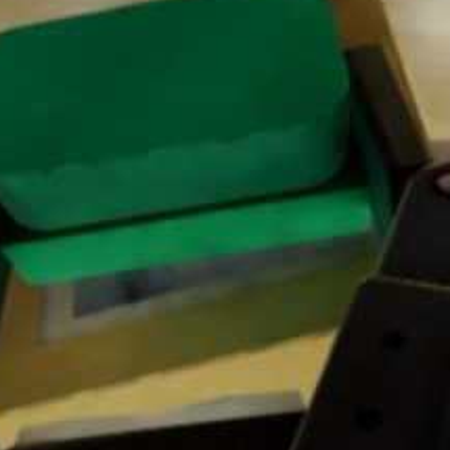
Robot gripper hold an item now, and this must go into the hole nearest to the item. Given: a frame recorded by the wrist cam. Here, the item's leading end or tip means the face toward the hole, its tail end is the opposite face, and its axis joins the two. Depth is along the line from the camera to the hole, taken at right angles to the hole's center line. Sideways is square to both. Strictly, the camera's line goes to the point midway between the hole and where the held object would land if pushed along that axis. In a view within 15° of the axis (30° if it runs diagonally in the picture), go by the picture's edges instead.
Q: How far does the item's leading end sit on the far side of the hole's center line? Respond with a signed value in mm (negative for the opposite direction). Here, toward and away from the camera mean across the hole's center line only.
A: -1
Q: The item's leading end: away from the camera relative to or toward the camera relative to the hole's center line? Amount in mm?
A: Toward, 1 mm
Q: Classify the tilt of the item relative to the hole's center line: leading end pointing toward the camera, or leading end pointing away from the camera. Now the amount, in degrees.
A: Away, 17.7°
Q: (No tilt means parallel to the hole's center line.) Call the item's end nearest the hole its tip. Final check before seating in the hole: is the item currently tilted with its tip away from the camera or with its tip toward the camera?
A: It is tilted with its tip 17.7° away from the camera.
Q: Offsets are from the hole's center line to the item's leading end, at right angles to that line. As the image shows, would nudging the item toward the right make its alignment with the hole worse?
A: No
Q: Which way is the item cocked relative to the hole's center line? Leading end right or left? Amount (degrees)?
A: Left, 8.0°
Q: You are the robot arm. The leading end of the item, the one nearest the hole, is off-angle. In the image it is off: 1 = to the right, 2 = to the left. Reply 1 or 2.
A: 2
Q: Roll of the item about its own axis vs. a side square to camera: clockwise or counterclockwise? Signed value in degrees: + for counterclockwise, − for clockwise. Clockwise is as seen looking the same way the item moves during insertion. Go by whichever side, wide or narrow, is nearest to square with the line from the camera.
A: -11.6
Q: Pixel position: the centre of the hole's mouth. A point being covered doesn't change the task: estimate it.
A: (213, 207)
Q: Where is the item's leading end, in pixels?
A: (185, 181)
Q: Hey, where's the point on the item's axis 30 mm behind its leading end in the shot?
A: (157, 103)
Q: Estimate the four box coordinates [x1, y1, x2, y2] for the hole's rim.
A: [72, 98, 384, 319]
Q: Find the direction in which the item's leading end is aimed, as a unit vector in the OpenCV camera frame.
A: [0.19, 0.57, 0.80]
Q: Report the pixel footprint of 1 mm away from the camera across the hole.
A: 3.8
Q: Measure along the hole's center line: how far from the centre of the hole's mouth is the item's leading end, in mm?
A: 13 mm
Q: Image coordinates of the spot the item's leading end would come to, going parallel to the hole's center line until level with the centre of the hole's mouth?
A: (212, 215)
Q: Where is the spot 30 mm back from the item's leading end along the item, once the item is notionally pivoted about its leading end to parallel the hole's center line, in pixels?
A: (111, 84)
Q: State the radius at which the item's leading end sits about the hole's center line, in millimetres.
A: 2 mm
